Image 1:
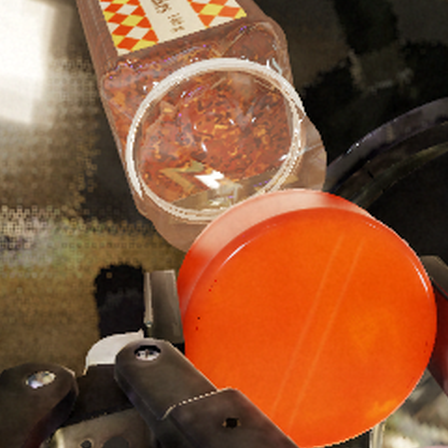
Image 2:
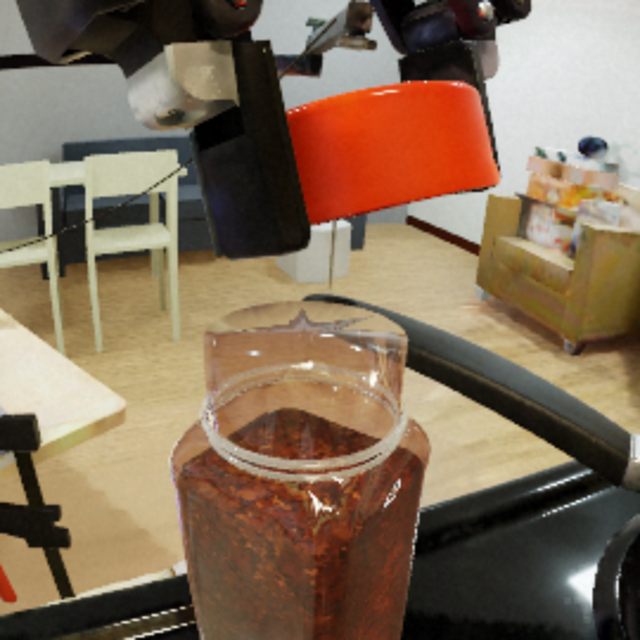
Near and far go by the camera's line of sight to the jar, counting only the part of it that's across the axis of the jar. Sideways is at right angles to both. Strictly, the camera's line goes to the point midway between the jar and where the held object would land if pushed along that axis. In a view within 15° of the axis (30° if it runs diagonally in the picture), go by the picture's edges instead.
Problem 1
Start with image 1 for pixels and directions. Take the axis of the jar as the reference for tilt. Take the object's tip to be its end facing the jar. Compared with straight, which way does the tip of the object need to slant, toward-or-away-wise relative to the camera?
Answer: Toward the camera

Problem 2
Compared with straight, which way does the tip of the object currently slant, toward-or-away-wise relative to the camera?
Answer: Away from the camera

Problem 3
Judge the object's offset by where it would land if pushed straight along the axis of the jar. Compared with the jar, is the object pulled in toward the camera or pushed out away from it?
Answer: Pushed out

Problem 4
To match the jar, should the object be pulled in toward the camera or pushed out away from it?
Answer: Pulled in
